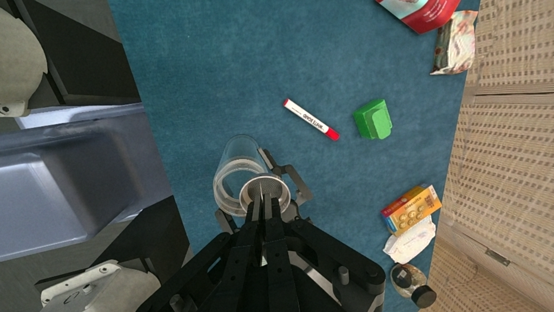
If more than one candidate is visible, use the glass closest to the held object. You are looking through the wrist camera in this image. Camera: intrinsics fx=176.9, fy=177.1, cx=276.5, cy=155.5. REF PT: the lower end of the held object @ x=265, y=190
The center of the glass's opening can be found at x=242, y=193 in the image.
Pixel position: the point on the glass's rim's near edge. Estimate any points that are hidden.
x=239, y=170
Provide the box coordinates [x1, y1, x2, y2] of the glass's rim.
[216, 170, 267, 214]
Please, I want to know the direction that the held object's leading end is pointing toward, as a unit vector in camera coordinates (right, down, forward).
[-0.07, -0.38, 0.92]
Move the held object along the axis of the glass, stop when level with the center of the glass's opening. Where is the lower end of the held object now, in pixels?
x=263, y=185
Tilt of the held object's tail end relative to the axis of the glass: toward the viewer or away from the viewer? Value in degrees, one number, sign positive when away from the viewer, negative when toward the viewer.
6
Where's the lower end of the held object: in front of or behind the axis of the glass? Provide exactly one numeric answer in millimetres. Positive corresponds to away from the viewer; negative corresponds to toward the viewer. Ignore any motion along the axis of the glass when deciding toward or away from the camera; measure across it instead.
-5.7
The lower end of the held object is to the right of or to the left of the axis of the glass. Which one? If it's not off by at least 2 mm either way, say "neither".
right
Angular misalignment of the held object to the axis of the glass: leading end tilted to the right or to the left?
right
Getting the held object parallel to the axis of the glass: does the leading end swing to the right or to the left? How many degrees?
left, 7°
